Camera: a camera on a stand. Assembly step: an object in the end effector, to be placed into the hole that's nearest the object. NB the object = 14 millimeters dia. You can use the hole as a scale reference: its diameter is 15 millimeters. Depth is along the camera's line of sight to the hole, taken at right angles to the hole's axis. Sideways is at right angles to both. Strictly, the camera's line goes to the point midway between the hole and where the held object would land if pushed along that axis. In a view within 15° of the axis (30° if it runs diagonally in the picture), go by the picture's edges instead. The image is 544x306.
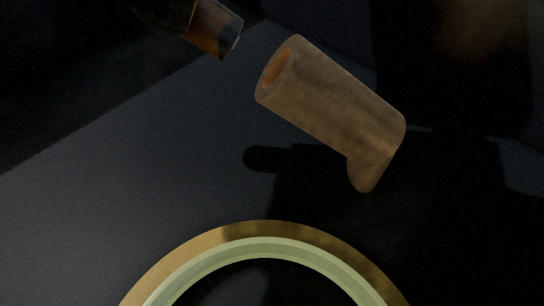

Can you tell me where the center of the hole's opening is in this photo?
[275, 67]
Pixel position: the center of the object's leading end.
[235, 43]
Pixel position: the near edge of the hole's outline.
[281, 71]
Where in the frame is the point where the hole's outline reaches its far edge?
[270, 64]
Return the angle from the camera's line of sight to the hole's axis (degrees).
73.9°
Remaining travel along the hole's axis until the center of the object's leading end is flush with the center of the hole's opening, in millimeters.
14.4 mm
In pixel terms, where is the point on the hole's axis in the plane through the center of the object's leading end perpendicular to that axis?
[237, 41]
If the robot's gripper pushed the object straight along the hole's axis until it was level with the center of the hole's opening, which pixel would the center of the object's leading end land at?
[273, 69]
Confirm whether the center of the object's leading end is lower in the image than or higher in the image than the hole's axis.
Lower
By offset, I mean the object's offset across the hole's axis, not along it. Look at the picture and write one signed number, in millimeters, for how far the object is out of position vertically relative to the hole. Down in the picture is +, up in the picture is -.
+0.8 mm
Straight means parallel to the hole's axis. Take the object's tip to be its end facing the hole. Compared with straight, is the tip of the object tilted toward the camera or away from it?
The tip is tilted 2.2° toward the camera.
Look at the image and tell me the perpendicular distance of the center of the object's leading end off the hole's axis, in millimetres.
1.8 mm
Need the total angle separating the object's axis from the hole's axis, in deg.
2.3°
